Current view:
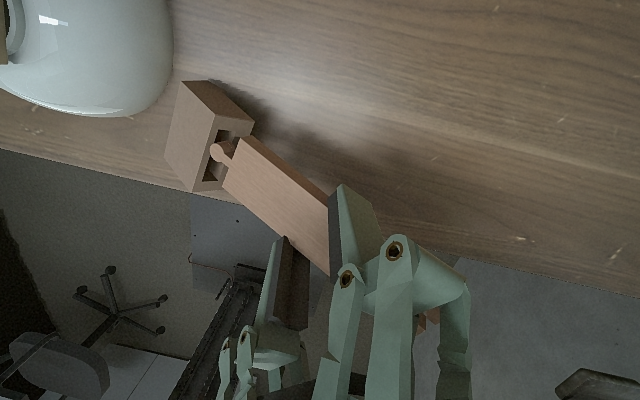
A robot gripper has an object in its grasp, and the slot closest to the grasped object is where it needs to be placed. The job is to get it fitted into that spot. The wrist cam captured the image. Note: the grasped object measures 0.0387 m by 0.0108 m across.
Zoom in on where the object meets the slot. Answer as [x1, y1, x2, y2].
[150, 60, 390, 300]
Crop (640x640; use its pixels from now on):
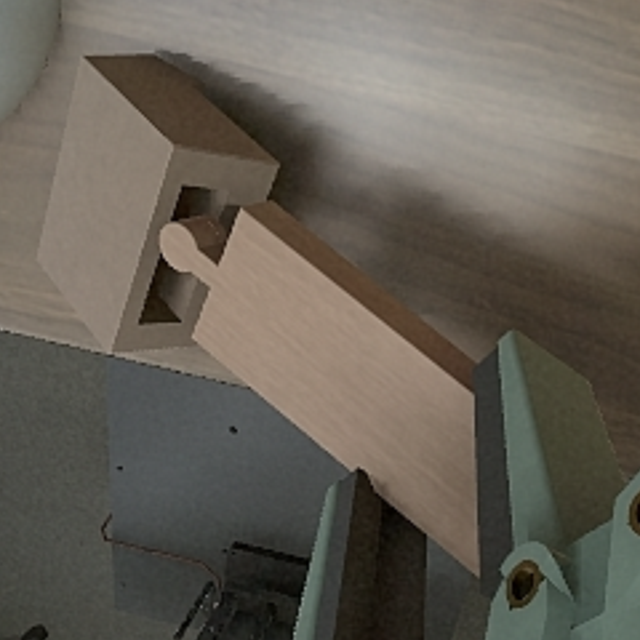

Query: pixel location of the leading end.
(177, 228)

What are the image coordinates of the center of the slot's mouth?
(182, 259)

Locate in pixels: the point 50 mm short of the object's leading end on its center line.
(335, 358)

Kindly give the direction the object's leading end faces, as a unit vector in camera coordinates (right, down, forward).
[-0.78, -0.62, 0.10]

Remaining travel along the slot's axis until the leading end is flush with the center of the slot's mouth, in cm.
0.3 cm

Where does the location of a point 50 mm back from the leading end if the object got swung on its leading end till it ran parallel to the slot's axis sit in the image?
(299, 359)

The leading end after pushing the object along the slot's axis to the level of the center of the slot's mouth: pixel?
(171, 222)

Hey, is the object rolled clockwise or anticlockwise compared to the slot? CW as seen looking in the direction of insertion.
anticlockwise

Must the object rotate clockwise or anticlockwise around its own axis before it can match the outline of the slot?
clockwise

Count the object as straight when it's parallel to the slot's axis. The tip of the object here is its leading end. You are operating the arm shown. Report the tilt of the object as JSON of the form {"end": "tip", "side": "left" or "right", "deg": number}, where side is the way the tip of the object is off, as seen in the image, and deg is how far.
{"end": "tip", "side": "left", "deg": 7}

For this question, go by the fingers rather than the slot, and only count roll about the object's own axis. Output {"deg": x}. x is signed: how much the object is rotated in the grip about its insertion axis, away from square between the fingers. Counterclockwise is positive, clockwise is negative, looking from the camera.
{"deg": 2}

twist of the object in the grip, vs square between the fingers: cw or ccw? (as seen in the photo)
ccw

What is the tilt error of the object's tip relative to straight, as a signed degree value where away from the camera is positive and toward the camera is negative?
-16°

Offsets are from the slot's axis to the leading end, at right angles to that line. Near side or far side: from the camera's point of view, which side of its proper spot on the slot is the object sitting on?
Near side

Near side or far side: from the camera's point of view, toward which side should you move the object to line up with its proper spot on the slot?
Far side
